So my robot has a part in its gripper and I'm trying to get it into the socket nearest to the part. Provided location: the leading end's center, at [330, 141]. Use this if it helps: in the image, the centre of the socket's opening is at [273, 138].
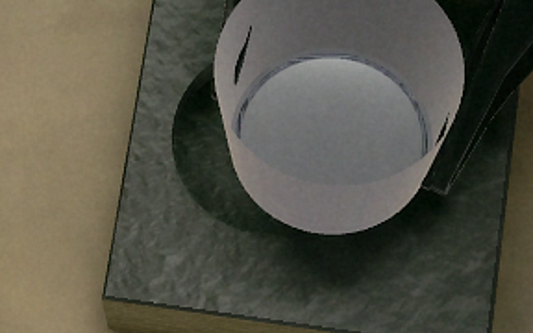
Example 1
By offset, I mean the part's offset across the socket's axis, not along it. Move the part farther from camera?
Yes
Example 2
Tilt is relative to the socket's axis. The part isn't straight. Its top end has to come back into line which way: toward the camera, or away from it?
toward
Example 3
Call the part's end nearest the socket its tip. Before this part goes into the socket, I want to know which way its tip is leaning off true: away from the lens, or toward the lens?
Toward the lens
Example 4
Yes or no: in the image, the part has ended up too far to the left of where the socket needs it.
No
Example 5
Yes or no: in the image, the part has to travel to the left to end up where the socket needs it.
Yes
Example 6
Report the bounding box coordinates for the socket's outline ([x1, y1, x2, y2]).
[171, 43, 375, 235]
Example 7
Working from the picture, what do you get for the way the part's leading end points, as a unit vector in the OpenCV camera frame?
[0.04, 0.35, 0.94]
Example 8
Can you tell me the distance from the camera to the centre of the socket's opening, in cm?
58.8 cm
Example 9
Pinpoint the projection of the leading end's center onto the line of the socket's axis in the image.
[274, 114]
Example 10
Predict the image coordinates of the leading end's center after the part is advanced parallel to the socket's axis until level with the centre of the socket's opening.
[327, 164]
